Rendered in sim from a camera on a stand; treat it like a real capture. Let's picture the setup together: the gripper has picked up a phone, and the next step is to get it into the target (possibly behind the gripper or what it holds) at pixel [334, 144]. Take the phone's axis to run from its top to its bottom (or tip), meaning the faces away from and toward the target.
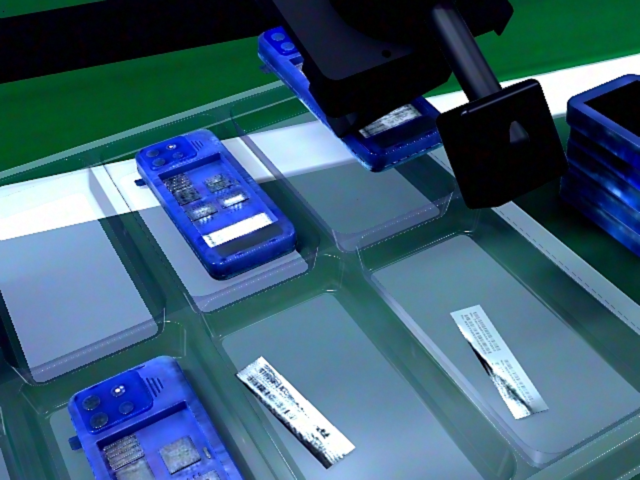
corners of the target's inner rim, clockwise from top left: [222, 107], [329, 71], [465, 187], [341, 239]
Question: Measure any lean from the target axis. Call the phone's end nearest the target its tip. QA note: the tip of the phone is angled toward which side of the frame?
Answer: Left
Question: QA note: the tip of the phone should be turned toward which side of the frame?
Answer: Right
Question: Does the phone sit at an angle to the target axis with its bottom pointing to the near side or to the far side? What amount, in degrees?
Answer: 6.7° to the far side
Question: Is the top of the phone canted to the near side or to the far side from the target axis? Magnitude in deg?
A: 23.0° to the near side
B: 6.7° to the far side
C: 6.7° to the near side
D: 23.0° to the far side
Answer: C
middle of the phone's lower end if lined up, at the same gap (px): [331, 92]
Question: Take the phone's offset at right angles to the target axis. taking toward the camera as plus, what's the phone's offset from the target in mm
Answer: +6.3 mm
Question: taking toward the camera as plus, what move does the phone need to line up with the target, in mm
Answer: -6.3 mm
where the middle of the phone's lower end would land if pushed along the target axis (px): [345, 149]
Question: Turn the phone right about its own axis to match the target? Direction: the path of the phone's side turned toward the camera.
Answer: no
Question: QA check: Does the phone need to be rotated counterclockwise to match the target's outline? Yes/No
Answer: No
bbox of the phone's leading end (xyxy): [258, 31, 442, 174]
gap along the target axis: 37.5 mm
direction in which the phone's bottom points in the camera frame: [-0.03, 0.66, 0.75]
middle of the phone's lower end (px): [344, 97]
